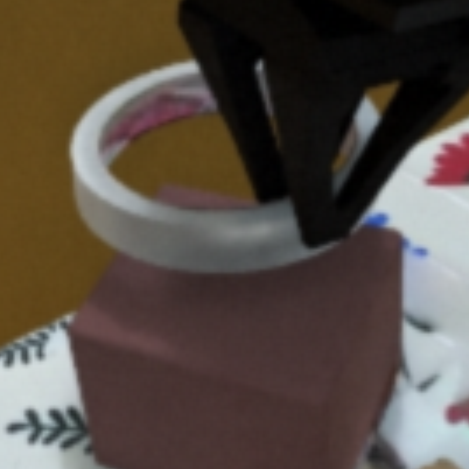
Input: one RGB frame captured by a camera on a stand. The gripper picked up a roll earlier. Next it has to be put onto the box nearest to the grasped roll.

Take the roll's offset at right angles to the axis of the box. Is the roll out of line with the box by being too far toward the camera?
No
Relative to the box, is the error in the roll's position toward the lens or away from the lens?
Away from the lens
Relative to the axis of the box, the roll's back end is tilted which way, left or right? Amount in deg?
right, 4 degrees
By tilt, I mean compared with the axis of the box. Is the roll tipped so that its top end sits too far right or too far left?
right
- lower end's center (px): x=223, y=178
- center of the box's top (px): x=233, y=278
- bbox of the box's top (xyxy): [63, 180, 403, 402]
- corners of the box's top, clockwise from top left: x=162, y=180, x=403, y=228, x=323, y=402, x=63, y=328
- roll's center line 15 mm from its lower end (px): x=222, y=141
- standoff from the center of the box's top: 13 mm
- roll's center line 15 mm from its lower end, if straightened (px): x=219, y=143
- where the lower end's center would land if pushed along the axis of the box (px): x=226, y=208
